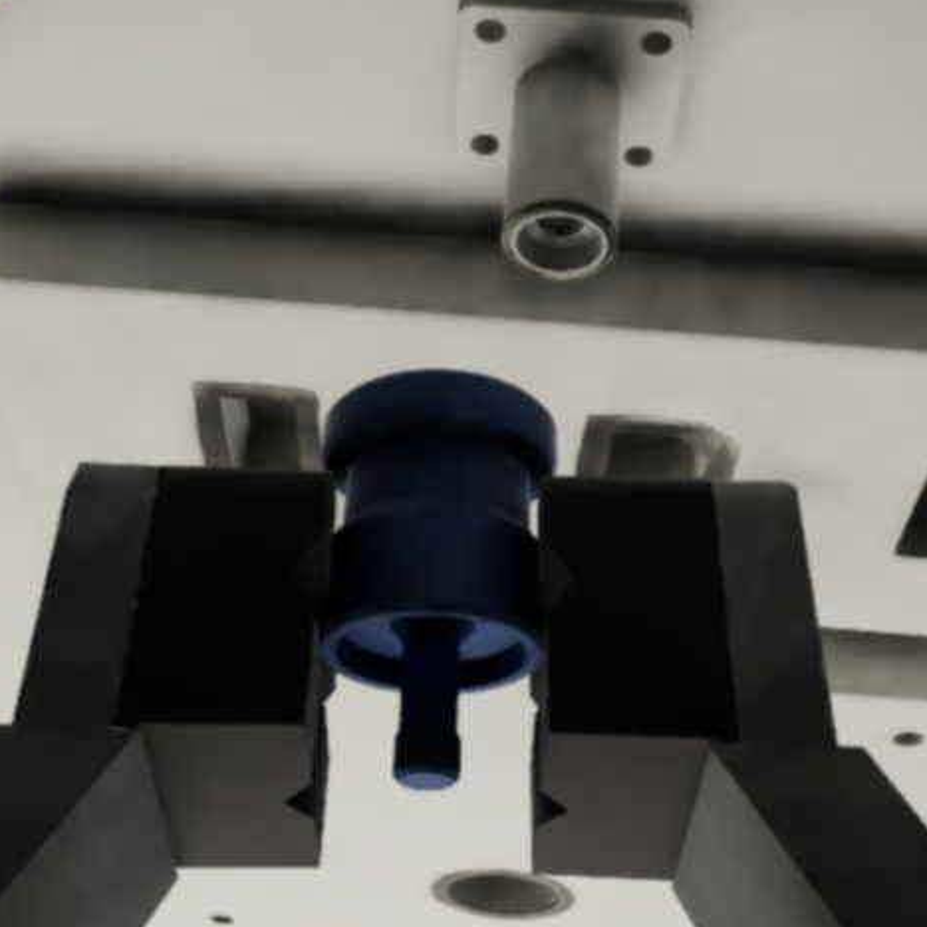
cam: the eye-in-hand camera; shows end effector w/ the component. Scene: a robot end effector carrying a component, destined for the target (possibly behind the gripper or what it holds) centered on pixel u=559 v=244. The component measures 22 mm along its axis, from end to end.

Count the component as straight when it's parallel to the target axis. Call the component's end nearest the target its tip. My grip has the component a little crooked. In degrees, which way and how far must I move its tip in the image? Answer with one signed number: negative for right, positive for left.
-3°

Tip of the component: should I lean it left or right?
Right.

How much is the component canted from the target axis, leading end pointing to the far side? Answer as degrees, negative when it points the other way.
-4

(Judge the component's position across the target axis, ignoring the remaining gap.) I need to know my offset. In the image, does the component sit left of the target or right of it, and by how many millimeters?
Left of it, 7.0 mm

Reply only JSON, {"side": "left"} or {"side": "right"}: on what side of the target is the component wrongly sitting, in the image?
{"side": "left"}

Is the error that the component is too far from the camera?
No

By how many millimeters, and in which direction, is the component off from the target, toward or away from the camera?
1.9 mm toward the camera
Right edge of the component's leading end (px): (556, 429)
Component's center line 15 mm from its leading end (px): (431, 653)
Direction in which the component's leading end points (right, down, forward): [0.02, -0.79, 0.61]
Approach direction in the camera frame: [0.07, -0.75, 0.66]
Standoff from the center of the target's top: 17.3 mm
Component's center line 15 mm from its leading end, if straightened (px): (417, 645)
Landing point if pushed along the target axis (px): (462, 219)
